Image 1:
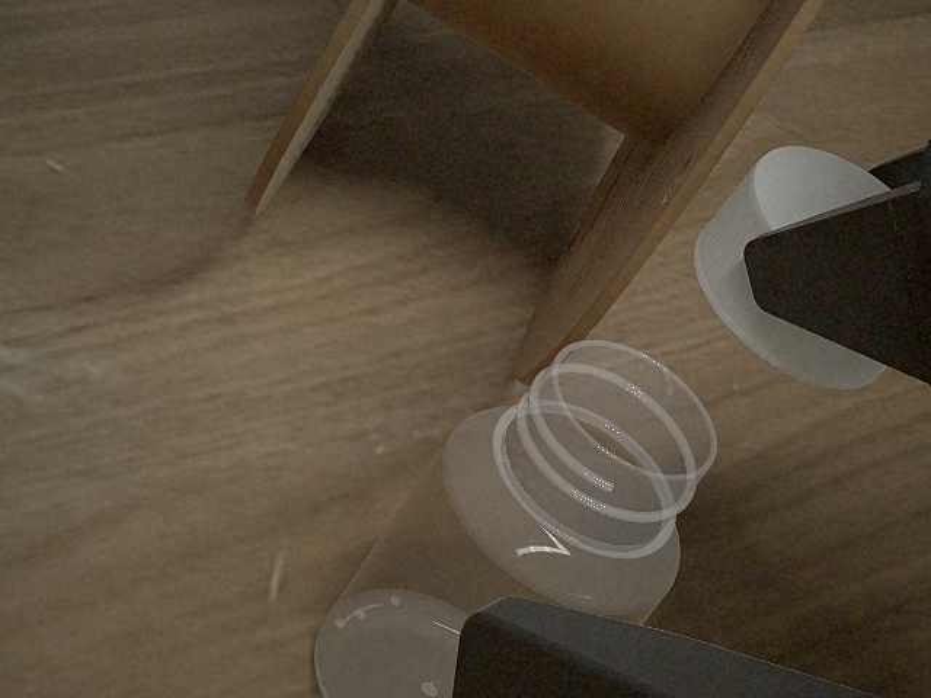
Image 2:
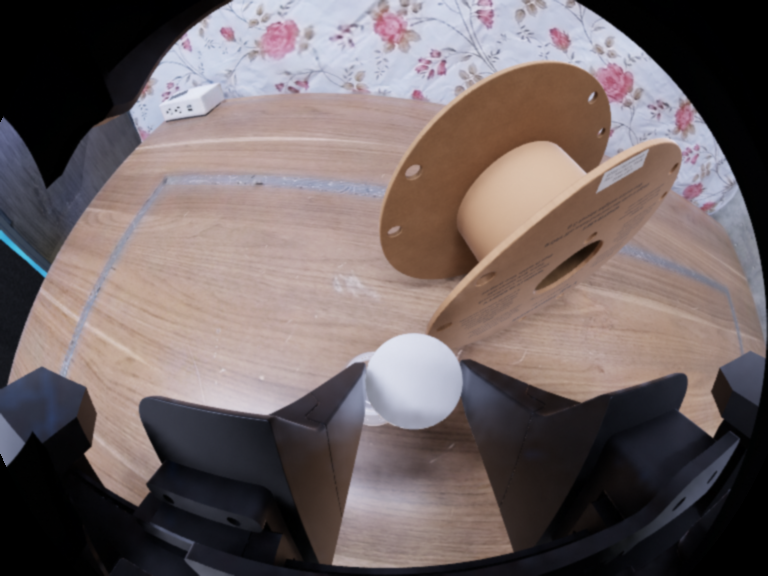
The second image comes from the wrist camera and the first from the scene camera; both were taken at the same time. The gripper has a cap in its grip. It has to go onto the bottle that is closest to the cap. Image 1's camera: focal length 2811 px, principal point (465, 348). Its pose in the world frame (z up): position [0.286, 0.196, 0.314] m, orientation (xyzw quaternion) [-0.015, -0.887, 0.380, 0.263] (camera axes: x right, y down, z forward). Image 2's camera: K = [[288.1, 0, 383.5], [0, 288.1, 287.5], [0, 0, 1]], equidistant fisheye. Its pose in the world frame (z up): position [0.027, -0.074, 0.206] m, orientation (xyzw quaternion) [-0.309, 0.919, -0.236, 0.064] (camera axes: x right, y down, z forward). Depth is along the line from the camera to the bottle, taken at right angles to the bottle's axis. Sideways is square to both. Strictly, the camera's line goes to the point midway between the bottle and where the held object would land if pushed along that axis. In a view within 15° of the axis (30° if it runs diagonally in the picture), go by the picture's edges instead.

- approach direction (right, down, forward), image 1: [-0.46, 0.68, 0.57]
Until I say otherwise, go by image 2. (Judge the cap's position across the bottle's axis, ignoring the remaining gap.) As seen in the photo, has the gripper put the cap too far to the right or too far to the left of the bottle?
It has put it too far to the right.
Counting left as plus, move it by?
15.9 mm
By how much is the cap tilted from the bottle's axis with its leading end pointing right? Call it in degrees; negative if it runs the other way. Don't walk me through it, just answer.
1.0
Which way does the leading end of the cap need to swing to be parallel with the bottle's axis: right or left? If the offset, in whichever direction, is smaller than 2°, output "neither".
neither
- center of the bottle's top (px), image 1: (636, 407)
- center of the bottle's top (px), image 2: (373, 380)
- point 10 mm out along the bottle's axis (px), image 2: (372, 376)
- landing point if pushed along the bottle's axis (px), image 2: (404, 392)
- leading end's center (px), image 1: (790, 303)
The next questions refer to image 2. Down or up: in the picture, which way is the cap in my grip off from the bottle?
down
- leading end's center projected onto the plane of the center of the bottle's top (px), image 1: (713, 405)
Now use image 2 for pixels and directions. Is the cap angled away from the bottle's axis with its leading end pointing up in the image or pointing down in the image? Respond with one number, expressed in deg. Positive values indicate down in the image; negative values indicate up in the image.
-2.4
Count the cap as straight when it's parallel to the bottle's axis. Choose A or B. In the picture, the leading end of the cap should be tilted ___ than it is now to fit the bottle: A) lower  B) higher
A
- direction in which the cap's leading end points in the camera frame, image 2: [-0.01, 0.44, 0.90]
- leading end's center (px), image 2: (410, 385)
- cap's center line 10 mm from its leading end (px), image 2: (412, 382)
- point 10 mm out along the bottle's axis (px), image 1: (666, 365)
